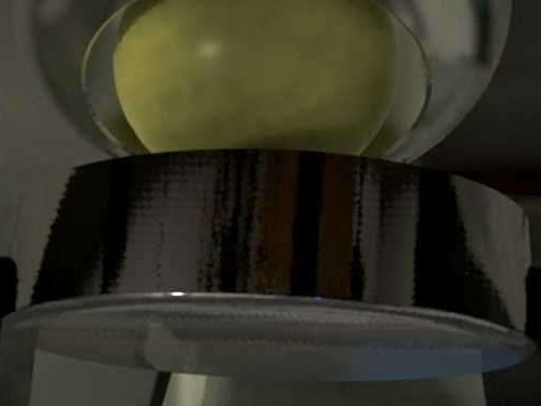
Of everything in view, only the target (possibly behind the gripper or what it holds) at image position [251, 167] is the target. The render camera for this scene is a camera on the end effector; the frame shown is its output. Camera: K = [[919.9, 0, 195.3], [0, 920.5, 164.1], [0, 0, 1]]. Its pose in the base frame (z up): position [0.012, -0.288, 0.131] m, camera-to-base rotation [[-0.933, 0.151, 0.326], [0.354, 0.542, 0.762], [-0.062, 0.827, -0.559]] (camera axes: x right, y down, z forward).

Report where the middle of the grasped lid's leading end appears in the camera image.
(265, 233)

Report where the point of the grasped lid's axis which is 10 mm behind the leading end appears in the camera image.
(263, 311)

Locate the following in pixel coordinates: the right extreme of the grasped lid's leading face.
(518, 243)

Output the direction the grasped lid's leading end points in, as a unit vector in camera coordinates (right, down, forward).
[0.05, -0.95, 0.32]

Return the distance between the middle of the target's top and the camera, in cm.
12.8 cm

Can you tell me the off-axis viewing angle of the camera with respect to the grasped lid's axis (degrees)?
75

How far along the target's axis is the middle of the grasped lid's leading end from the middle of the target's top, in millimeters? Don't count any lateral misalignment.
13 mm

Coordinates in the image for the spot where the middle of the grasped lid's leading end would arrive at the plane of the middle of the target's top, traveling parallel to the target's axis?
(267, 152)

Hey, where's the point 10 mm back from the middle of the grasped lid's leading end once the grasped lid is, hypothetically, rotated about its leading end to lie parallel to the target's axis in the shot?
(263, 305)

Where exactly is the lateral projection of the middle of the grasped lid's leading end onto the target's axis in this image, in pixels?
(248, 247)

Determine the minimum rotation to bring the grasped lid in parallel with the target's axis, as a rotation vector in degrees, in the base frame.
[14, -5, 0]

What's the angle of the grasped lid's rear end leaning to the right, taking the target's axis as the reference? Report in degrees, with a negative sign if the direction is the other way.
0

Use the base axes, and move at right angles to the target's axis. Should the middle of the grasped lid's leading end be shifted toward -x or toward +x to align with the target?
+x

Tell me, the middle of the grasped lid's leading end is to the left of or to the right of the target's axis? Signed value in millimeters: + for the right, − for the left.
2

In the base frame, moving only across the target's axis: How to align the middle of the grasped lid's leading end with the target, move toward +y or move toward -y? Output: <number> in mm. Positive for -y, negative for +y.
-3

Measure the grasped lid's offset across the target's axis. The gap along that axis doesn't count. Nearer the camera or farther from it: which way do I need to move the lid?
Farther from it.

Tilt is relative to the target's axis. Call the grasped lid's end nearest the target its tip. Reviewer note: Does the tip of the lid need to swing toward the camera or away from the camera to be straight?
The tip needs to swing 15° away from the camera.

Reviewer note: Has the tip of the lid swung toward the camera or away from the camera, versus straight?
The tip has swung 15° toward the camera.

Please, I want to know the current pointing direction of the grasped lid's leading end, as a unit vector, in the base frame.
[-0.09, -0.25, -0.96]
